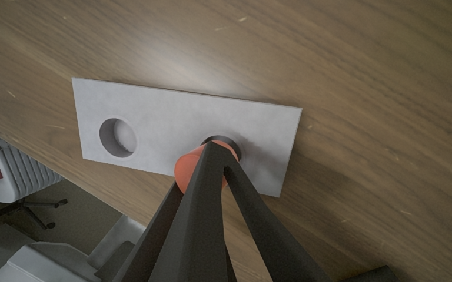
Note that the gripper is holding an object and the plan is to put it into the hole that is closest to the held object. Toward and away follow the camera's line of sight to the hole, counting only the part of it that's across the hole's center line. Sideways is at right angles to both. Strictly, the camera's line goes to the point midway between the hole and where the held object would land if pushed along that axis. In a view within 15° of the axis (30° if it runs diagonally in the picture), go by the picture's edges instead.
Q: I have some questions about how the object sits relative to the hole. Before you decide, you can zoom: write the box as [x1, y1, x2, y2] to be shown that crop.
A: [160, 110, 260, 210]
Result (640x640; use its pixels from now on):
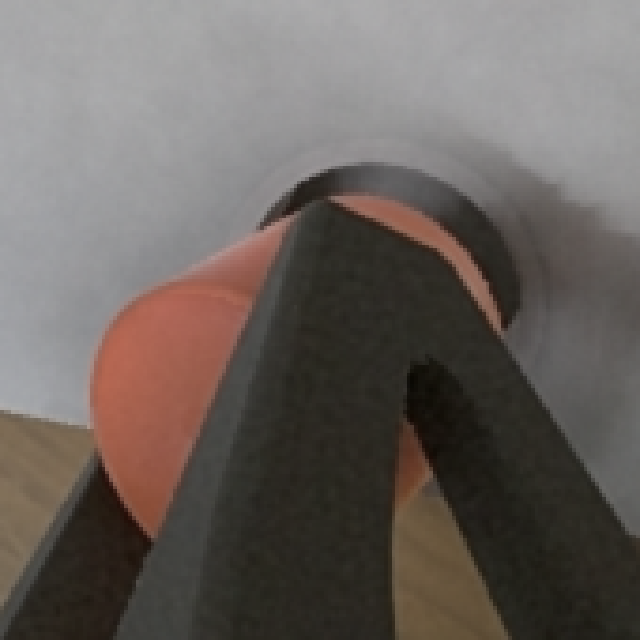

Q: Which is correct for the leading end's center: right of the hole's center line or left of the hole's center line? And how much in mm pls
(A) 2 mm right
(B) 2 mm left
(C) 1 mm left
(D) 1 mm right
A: D

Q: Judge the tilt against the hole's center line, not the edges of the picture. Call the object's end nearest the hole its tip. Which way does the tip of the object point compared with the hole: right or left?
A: Right

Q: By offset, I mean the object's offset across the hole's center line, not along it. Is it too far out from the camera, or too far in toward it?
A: Too far in toward the camera, 2 mm.

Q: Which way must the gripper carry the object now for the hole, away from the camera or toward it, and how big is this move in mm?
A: Away from the camera, 2 mm.

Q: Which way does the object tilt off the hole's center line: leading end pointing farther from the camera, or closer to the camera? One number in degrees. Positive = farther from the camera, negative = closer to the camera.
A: -9

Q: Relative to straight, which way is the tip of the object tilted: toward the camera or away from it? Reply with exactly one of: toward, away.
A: toward
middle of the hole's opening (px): [378, 300]
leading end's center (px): [374, 328]
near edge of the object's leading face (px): [427, 215]
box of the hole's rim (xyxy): [242, 164, 520, 428]
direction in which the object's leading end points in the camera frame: [0.44, -0.26, 0.86]
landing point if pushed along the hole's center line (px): [392, 292]
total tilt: 17°
